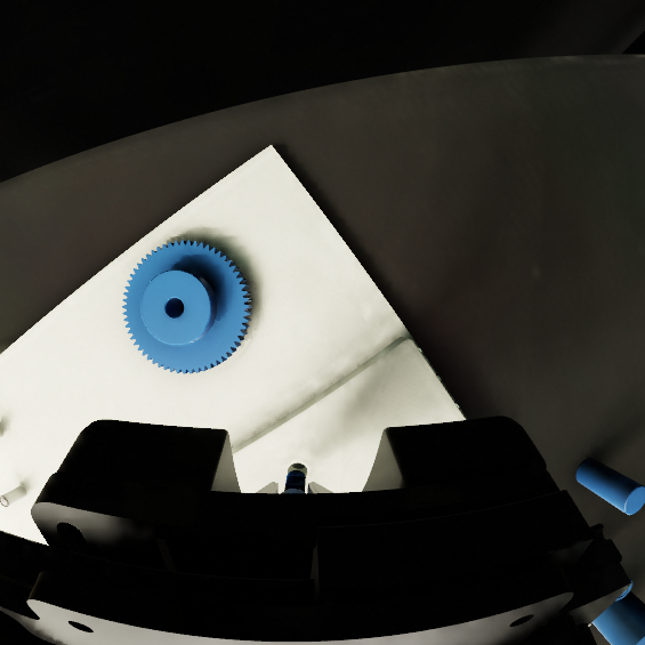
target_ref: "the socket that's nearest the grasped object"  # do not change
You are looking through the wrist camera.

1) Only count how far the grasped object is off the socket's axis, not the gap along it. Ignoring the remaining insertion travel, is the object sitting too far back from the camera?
No.
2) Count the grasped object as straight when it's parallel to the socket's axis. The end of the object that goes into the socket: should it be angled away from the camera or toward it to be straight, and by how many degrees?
Away from the camera, 4°
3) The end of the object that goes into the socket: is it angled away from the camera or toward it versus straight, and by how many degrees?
Toward the camera, 4°
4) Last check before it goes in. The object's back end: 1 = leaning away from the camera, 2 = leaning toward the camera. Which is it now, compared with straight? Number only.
1
